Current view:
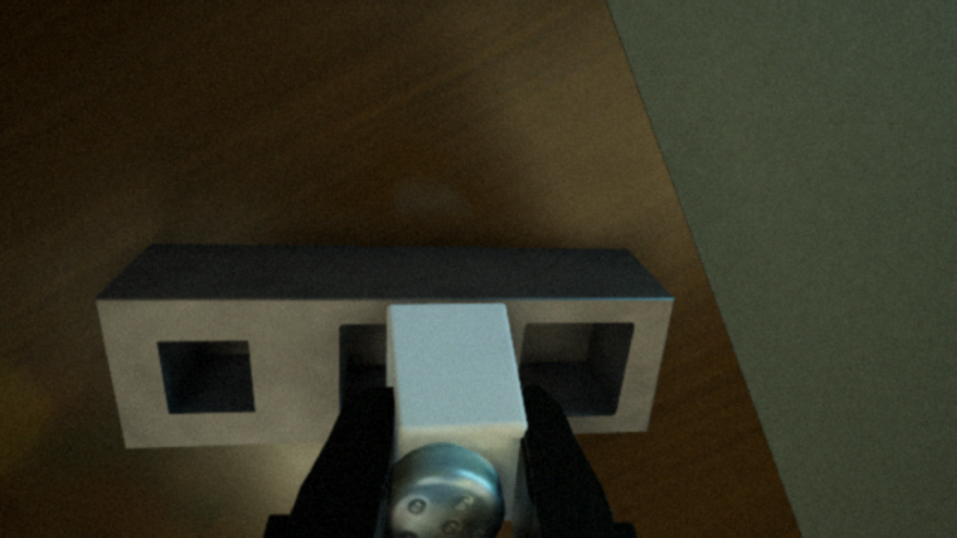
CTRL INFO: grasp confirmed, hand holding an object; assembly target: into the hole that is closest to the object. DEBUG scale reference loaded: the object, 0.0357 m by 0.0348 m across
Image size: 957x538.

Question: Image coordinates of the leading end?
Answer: (444, 353)
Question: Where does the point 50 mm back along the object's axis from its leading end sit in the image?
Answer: (455, 466)
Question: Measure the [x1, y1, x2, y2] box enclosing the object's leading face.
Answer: [384, 301, 505, 402]
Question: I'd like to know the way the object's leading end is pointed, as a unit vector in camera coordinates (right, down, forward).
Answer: [-0.10, -0.40, 0.91]
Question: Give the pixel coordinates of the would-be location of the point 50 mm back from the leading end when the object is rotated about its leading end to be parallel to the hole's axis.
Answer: (460, 466)
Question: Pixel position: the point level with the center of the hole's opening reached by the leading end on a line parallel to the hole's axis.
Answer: (444, 351)
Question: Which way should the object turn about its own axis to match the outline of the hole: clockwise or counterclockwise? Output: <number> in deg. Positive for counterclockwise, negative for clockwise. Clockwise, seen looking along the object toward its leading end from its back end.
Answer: -1
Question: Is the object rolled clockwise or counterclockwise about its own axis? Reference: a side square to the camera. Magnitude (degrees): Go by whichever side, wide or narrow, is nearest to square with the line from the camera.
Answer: clockwise, 6°
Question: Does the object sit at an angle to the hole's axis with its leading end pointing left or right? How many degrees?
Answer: right, 1°
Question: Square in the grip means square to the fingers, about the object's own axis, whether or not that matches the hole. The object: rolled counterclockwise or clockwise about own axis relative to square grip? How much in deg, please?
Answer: counterclockwise, 1°
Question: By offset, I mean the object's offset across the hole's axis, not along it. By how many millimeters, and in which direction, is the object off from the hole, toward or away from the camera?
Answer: 7 mm toward the camera
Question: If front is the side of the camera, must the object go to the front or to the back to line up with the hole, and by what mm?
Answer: To the back, 7 mm.
